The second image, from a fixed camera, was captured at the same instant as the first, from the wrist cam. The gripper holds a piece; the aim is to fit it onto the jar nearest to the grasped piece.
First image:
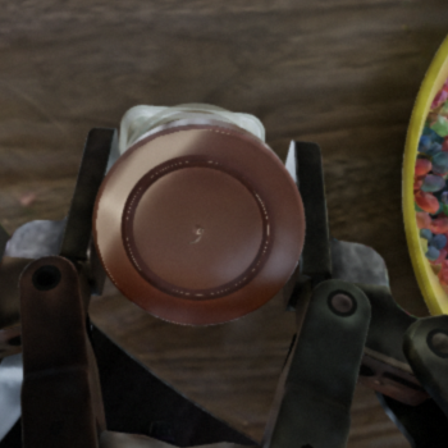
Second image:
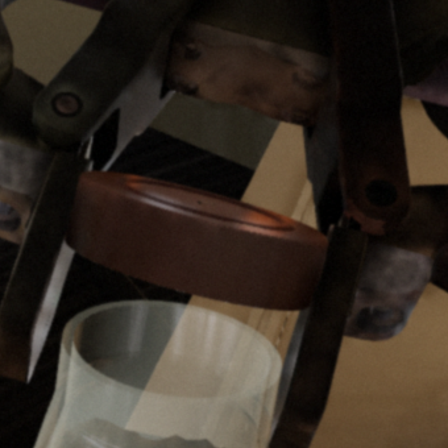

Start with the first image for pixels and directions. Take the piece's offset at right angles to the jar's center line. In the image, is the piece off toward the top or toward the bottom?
Bottom

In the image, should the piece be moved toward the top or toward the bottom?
Top

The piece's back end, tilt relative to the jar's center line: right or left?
left

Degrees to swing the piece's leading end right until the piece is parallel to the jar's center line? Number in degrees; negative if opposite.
-6

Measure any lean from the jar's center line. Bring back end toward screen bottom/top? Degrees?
Toward screen top, 15°
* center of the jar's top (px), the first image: (195, 179)
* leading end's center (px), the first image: (198, 213)
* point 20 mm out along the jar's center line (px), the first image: (203, 177)
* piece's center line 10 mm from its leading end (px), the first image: (197, 226)
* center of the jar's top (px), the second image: (172, 349)
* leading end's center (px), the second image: (186, 272)
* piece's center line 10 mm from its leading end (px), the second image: (201, 217)
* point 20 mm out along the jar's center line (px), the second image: (188, 243)
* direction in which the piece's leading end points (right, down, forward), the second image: [-0.25, 0.96, 0.14]
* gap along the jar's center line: 11.3 mm
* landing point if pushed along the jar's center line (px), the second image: (177, 329)
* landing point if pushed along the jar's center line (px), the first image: (194, 211)

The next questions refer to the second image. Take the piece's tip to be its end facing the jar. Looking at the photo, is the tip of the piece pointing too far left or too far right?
It's pointing too far left.

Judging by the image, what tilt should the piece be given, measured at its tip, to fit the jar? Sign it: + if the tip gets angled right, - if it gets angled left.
6°
